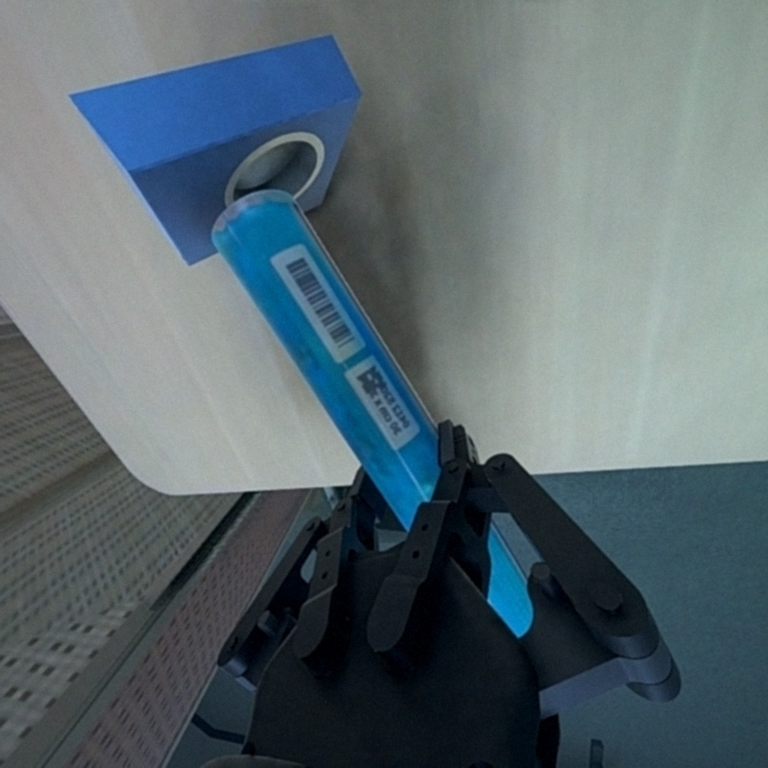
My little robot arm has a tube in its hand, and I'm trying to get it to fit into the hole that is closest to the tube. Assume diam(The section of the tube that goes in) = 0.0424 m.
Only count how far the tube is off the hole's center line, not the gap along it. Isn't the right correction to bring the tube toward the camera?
No
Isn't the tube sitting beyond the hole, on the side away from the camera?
No
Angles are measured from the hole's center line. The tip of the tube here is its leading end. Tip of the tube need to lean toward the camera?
Yes
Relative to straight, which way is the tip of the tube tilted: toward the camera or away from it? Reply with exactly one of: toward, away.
away
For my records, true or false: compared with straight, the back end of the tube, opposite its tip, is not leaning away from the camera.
True
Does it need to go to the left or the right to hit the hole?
right
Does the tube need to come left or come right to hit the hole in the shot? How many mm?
Right, 19 mm
